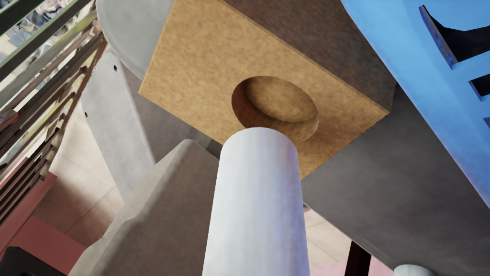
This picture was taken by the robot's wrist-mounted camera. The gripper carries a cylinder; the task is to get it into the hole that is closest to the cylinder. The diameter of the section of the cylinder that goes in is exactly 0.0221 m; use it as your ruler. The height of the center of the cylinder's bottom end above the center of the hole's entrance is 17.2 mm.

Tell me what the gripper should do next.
Swing the cylinder's back end 13° to the left and 17° away from the viewer, pivoting on its leading end. Then guide it straight in.
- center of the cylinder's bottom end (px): (259, 157)
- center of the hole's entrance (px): (273, 112)
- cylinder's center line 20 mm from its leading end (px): (257, 208)
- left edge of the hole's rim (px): (232, 94)
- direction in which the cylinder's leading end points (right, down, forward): [0.04, -0.58, 0.81]
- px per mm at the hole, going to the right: 3.2
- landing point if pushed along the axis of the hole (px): (276, 117)
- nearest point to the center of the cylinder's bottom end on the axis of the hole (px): (255, 153)
